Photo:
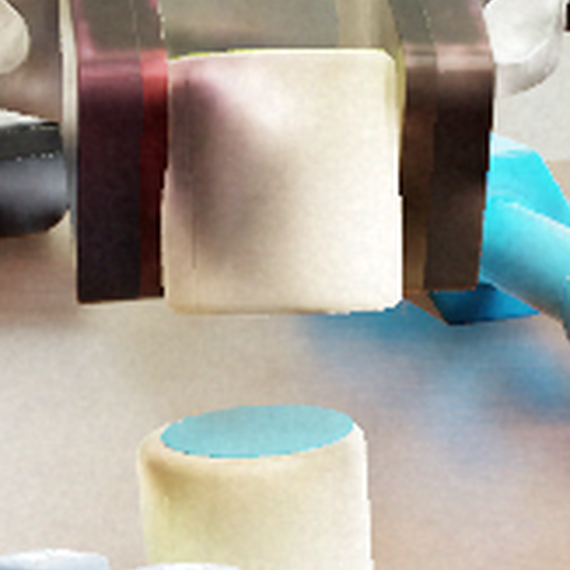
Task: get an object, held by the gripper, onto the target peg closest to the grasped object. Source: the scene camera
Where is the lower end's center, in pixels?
[283, 310]

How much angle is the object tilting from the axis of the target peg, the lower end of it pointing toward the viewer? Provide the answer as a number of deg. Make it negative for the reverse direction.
10

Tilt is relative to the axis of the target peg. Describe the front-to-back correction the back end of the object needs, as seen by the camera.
Leaning toward the camera

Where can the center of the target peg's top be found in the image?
[248, 431]

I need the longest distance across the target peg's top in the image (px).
227 px

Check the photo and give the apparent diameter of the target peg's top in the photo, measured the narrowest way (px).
58 px

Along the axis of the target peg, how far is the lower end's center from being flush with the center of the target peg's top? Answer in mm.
9.8 mm

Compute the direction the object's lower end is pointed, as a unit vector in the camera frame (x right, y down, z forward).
[0.03, 0.99, 0.15]

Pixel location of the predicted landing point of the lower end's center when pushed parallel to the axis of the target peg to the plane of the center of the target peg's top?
[291, 432]

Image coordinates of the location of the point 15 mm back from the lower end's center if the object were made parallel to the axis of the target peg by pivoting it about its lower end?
[270, 116]
